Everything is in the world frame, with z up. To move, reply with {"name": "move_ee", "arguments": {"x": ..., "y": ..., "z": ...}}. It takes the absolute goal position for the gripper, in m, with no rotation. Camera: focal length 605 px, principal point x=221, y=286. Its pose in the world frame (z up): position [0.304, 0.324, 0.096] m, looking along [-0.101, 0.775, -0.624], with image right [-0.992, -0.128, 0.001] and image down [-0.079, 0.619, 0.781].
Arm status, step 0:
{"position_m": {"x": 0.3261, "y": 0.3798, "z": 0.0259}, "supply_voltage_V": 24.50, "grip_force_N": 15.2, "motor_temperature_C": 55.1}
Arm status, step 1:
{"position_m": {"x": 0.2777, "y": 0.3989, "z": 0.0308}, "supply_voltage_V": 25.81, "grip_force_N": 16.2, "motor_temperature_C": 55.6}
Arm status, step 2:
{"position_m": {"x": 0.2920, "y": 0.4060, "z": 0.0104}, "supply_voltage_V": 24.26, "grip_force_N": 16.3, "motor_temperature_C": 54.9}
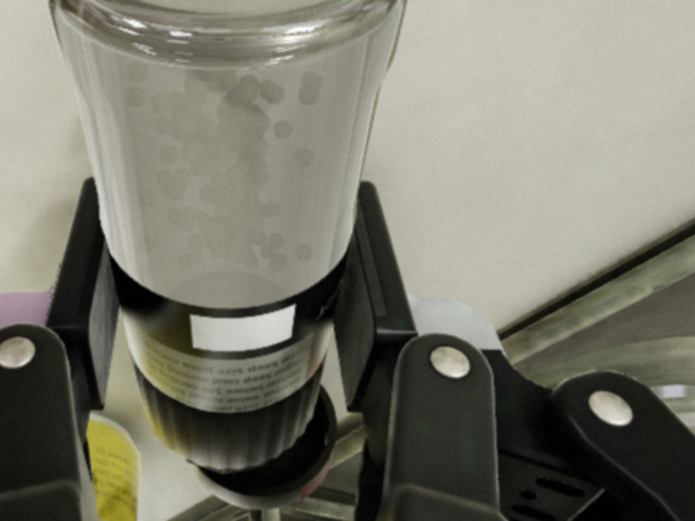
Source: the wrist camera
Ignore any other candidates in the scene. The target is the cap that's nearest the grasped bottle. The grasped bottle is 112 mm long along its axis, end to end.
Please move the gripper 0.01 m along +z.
{"name": "move_ee", "arguments": {"x": 0.2920, "y": 0.4060, "z": 0.0204}}

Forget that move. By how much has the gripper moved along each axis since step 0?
{"x": -0.0341, "y": 0.0262, "z": -0.0155}

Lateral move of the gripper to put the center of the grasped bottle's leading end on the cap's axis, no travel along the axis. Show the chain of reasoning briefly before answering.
Now at {"x": 0.2920, "y": 0.4060, "z": 0.0104}
Move by {"x": -0.0079, "y": -0.0013, "z": -0.0002}
x: 0.2920 - 0.0079 = 0.2841
y: 0.4060 - 0.0013 = 0.4047
z: 0.0104 - 0.0002 = 0.0102
Final answer: {"name": "move_ee", "arguments": {"x": 0.2841, "y": 0.4047, "z": 0.0102}}
